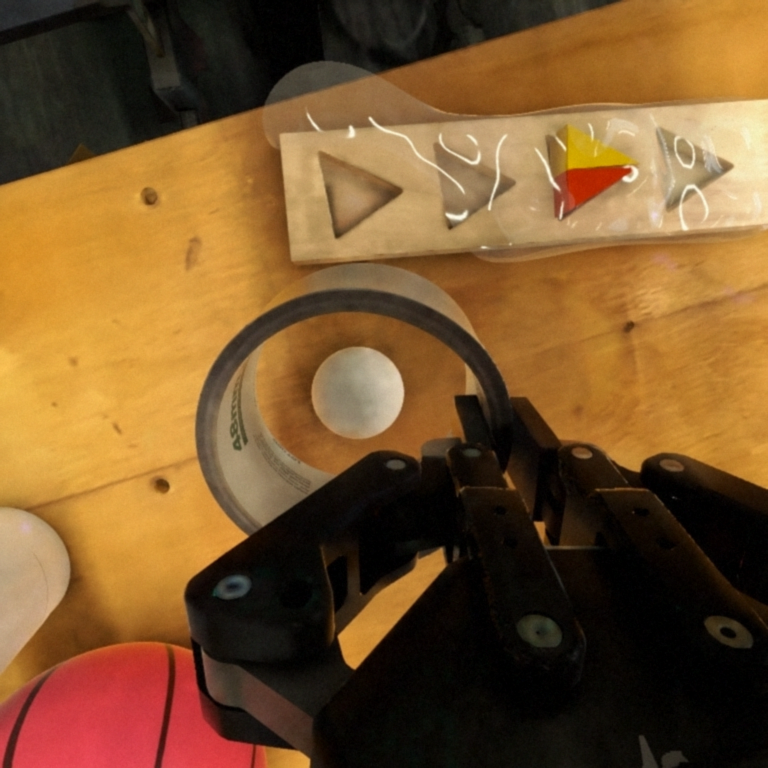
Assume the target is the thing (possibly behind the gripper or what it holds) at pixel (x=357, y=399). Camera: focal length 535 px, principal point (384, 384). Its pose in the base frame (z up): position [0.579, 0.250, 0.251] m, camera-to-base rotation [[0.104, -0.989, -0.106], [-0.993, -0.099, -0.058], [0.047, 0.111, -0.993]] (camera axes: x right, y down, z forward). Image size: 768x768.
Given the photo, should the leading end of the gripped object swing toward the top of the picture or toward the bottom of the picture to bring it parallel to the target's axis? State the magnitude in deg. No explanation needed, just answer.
14° down

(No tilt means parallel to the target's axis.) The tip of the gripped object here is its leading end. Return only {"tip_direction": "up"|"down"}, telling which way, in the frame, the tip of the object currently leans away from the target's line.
{"tip_direction": "up"}

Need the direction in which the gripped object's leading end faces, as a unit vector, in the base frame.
[0.24, -0.03, -0.97]

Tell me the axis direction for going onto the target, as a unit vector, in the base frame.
[0.00, 0.00, -1.00]

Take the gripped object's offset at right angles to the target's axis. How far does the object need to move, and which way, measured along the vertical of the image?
7.5 mm toward the bottom

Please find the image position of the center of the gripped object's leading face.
(359, 384)

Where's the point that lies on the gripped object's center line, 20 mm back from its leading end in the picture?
(355, 404)

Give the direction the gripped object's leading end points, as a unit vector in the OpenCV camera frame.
[0.01, -0.35, 0.94]

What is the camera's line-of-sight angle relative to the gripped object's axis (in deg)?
21

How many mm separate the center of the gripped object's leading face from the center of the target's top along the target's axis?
Can't tell exactly from nearly end-on: about 5 to 28 mm. A look from the side would help.

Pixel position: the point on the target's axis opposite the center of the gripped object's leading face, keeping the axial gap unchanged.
(357, 404)

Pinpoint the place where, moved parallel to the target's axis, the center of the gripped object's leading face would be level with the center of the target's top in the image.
(359, 380)

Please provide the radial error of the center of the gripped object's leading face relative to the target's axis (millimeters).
7.5
